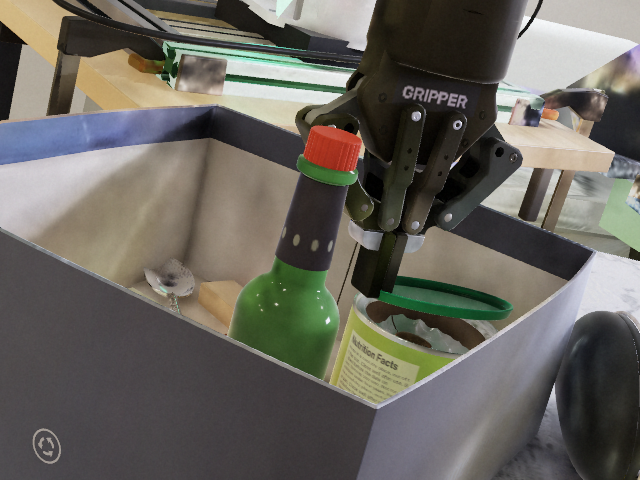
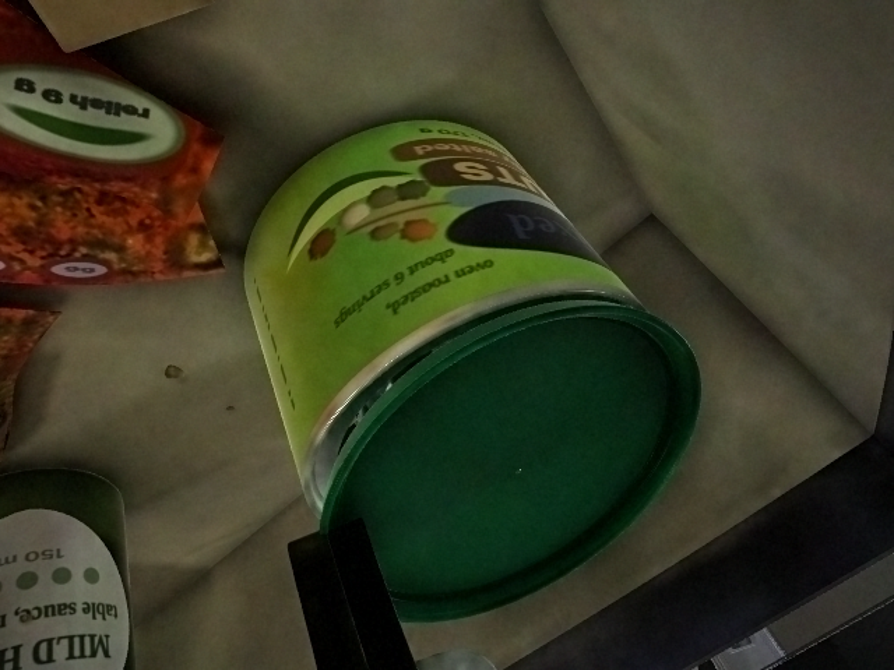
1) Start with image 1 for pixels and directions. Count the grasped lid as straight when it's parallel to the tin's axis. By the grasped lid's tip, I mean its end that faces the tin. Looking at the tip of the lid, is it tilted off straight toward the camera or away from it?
Toward
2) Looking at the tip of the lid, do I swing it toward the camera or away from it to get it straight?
Away
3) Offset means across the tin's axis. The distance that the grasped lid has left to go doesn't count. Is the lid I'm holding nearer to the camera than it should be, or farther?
It's farther than it should be.
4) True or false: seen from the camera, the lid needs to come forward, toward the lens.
True
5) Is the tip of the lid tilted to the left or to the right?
The tip is tilted to the right.
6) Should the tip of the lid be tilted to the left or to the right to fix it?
The tip should be tilted to the left.
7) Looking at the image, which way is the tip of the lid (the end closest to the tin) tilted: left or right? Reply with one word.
right
